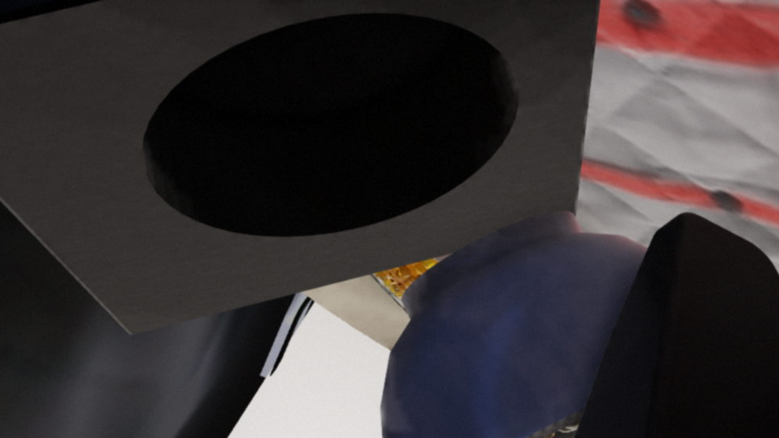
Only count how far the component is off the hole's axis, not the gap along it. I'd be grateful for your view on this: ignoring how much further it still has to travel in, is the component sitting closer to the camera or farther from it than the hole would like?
farther
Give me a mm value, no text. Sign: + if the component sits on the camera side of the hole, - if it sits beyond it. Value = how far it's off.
-3.3
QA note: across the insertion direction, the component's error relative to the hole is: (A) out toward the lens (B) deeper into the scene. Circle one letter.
B
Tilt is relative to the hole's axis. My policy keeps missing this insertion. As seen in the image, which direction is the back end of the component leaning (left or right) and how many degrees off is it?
Right, 10.5 degrees
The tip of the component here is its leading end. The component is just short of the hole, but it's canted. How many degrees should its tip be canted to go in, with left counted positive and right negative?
-10.5°
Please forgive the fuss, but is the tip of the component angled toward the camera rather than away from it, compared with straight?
Yes
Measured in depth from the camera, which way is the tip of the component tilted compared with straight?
Toward the camera
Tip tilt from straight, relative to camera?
11.1° toward the camera.
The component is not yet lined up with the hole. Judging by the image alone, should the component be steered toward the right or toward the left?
Toward the left
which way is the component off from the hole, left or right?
right
